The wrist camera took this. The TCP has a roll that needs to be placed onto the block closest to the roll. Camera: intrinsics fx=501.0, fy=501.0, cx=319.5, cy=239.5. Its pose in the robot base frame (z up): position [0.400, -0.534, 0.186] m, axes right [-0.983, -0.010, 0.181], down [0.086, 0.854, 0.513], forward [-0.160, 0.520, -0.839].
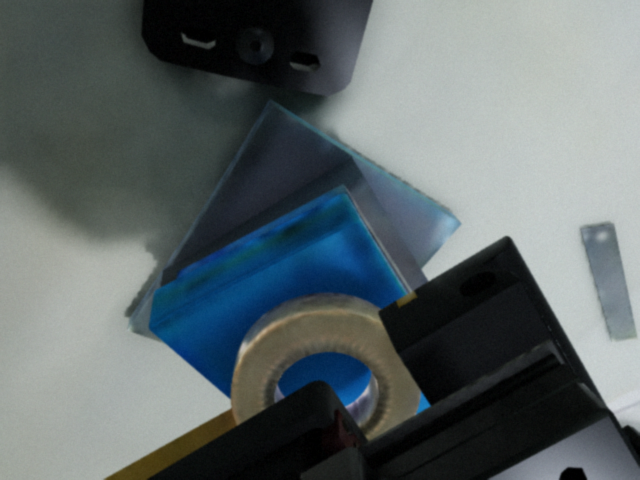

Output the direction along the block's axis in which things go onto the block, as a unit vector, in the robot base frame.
[0.00, 0.00, -1.00]
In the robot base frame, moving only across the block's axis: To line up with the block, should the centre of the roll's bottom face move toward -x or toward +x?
-x
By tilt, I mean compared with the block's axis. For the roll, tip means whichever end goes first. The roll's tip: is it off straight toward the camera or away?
Away, by 13°.
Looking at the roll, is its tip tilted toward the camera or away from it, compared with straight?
away
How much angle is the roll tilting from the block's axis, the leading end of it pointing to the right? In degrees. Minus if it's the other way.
4
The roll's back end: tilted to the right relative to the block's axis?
no
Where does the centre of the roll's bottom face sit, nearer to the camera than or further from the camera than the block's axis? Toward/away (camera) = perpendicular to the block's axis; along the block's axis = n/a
nearer
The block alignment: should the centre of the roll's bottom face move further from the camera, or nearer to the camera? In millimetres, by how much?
further, 8.9 mm
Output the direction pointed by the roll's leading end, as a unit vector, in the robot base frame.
[-0.11, 0.21, -0.97]
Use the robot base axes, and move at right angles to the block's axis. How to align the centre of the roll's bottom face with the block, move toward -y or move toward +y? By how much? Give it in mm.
+y, 8.2 mm
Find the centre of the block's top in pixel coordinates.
(330, 369)
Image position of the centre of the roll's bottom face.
(323, 372)
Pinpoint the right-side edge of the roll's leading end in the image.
(409, 351)
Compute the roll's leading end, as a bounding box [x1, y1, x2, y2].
[235, 292, 410, 443]
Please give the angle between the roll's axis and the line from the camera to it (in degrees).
34°
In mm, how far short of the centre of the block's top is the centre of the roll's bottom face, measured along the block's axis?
8.3 mm
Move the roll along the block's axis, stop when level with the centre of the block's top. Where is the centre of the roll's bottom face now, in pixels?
(318, 352)
